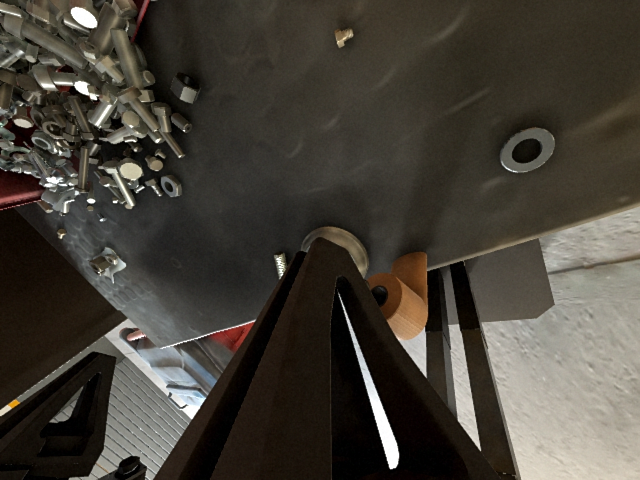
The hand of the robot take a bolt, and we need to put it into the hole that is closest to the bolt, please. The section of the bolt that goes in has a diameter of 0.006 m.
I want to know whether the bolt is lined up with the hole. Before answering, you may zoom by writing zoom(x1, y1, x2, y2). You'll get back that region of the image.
zoom(310, 250, 410, 350)
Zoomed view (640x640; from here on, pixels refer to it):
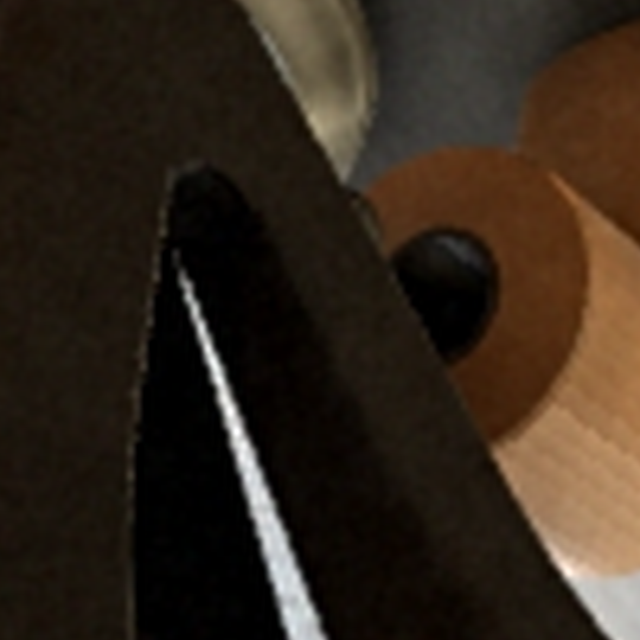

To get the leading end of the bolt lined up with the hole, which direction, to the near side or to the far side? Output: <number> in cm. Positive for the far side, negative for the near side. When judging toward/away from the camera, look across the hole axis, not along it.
0.1

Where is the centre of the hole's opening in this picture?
(431, 298)

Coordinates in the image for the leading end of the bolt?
(354, 247)

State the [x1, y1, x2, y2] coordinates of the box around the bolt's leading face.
[319, 203, 390, 292]

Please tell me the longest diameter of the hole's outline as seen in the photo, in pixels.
130 px

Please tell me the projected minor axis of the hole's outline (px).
103 px

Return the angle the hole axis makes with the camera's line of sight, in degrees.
41.1 degrees

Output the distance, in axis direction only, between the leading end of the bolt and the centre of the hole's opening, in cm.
0.9 cm

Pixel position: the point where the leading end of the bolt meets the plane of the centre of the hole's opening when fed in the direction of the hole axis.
(434, 304)

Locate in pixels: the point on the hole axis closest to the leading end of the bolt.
(351, 241)
